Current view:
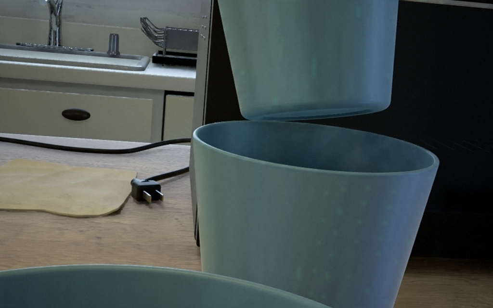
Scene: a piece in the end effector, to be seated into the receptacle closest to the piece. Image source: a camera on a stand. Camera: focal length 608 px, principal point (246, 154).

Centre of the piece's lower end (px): (315, 114)
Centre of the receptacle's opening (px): (314, 142)
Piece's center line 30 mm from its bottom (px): (309, 31)
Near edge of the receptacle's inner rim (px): (311, 168)
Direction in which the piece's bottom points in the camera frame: [0.06, 1.00, -0.01]
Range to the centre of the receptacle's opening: 22.2 cm
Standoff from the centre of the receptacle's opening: 10.1 mm
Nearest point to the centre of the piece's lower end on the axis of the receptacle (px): (317, 115)
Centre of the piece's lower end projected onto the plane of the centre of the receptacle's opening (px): (311, 142)
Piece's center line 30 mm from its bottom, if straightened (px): (325, 30)
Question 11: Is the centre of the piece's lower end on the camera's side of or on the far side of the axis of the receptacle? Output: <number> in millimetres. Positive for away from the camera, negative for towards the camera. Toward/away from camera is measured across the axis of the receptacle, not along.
-0.2
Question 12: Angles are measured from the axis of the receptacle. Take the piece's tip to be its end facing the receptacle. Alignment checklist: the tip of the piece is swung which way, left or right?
right
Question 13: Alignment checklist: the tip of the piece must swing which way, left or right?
left
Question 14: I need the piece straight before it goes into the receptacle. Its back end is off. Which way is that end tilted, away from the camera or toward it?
Away from the camera.
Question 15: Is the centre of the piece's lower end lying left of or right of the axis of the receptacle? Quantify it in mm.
Left, 0.8 mm
